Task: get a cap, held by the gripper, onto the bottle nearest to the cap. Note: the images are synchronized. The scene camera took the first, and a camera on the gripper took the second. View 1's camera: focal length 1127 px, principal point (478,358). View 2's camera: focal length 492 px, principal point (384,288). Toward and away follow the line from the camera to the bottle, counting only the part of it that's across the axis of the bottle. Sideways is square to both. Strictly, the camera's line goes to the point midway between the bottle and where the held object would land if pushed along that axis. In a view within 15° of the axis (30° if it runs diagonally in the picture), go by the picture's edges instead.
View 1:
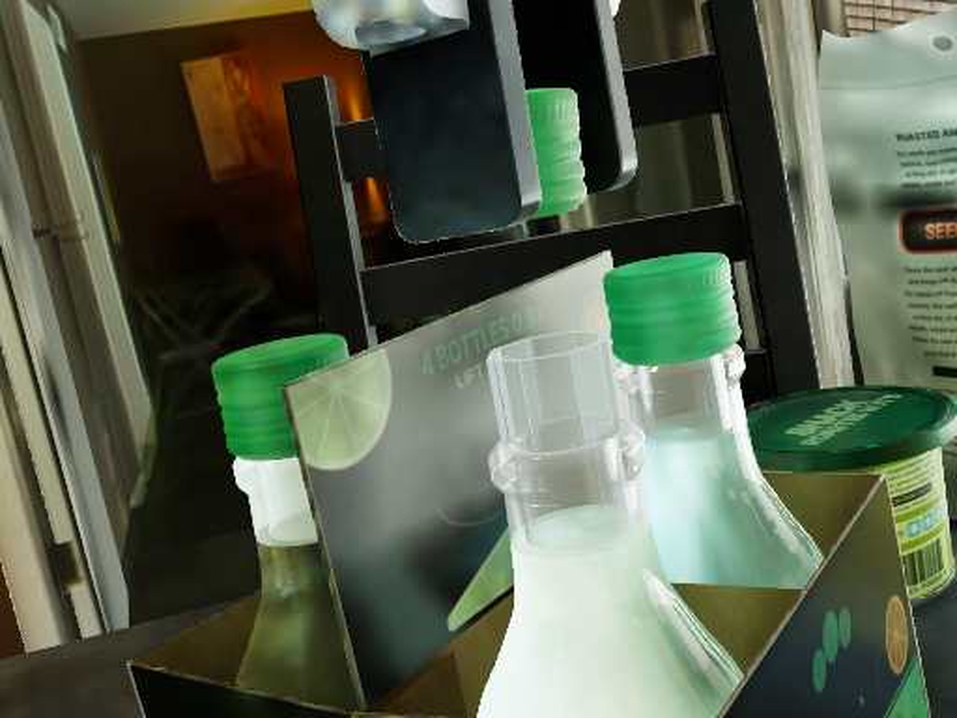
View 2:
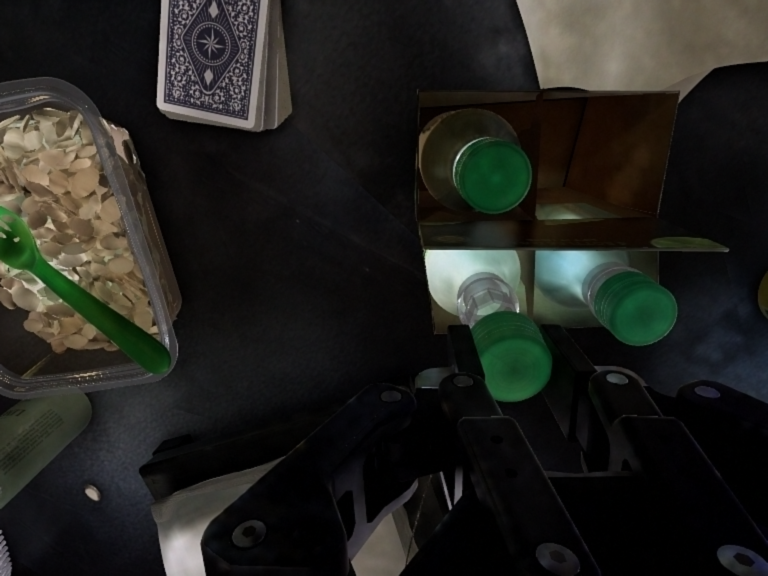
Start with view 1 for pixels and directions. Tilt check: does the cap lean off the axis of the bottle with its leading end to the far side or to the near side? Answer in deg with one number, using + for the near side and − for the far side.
-2
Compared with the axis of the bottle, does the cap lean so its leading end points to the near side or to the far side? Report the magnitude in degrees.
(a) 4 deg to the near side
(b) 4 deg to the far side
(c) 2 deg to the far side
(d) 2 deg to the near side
c
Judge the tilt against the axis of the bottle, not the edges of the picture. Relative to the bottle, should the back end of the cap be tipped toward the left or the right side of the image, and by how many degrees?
Toward the left side, 4 degrees
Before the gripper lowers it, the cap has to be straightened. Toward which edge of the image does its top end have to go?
Left
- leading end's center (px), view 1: (505,214)
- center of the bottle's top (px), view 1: (547,345)
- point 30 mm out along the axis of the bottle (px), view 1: (514,154)
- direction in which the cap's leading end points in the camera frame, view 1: [0.10, 0.97, 0.23]
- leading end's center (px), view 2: (501,341)
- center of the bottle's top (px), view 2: (495,324)
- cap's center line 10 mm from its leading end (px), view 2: (507,357)
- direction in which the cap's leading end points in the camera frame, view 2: [0.03, -0.40, 0.92]
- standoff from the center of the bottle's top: 21.3 mm
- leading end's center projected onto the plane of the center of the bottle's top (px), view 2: (491,318)
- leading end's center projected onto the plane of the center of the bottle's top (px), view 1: (529,348)
